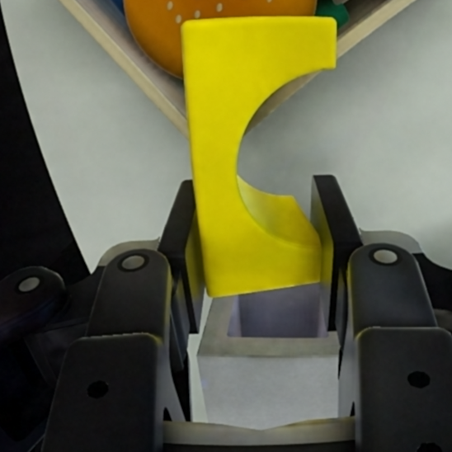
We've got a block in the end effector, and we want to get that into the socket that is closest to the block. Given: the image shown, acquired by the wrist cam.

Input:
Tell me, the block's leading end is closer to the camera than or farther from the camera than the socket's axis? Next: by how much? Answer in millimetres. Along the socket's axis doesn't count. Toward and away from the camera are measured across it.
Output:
16.7 mm closer

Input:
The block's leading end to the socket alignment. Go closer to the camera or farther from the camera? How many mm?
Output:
16.7 mm farther

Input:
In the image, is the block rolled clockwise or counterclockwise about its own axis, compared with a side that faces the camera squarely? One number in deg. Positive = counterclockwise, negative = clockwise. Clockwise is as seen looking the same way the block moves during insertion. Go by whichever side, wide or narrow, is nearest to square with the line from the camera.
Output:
10

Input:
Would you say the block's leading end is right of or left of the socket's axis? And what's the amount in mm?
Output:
6.5 mm left

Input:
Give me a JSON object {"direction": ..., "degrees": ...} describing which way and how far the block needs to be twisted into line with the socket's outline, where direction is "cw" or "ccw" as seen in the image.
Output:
{"direction": "cw", "degrees": 15}

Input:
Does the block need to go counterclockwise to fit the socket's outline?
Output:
No

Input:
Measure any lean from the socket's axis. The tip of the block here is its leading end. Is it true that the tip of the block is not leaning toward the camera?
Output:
Yes

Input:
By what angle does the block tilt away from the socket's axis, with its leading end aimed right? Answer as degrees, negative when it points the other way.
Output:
0

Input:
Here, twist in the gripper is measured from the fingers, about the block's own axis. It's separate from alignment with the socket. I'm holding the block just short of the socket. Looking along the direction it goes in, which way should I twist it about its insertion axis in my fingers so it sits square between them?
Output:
Clockwise

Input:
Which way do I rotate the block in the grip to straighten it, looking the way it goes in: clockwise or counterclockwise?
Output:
clockwise
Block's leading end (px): [255, 257]
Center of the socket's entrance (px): [278, 307]
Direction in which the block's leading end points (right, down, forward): [0.02, 0.86, 0.51]
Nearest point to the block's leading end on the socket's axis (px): [277, 231]
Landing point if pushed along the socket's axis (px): [258, 339]
